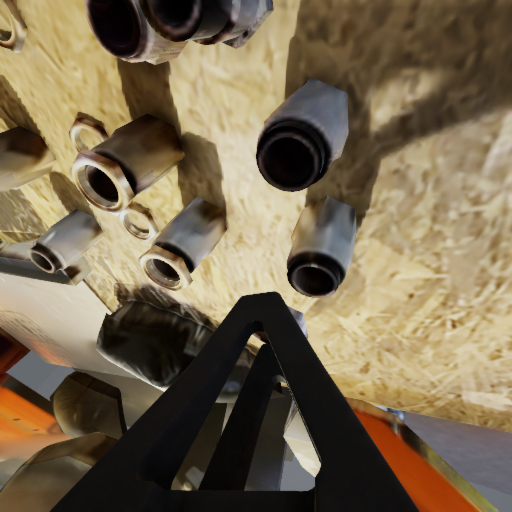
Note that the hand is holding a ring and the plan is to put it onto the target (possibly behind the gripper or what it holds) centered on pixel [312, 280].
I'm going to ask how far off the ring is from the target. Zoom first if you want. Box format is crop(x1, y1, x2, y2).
crop(200, 240, 370, 410)
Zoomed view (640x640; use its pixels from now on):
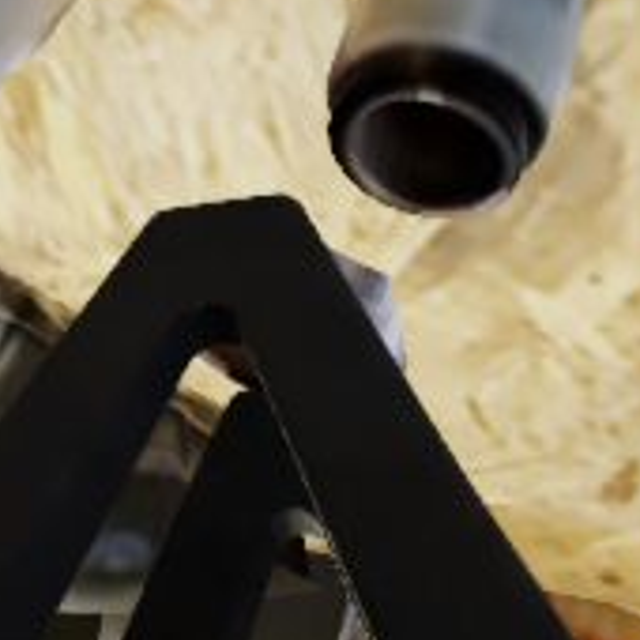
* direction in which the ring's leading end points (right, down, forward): [0.33, -0.67, 0.66]
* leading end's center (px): (280, 303)
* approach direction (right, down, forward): [0.33, -0.63, 0.70]
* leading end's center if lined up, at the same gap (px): (383, 279)

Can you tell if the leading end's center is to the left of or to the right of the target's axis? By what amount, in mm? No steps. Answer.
9 mm left

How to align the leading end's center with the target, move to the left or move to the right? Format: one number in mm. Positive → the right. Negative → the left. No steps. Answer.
+9

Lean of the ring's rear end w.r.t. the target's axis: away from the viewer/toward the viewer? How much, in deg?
3° away

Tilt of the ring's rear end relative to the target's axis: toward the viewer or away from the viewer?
away
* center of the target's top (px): (422, 150)

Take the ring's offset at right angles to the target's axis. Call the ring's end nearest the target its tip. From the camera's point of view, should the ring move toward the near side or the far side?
Toward the near side.
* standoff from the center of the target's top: 18 mm
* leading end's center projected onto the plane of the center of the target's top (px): (326, 179)
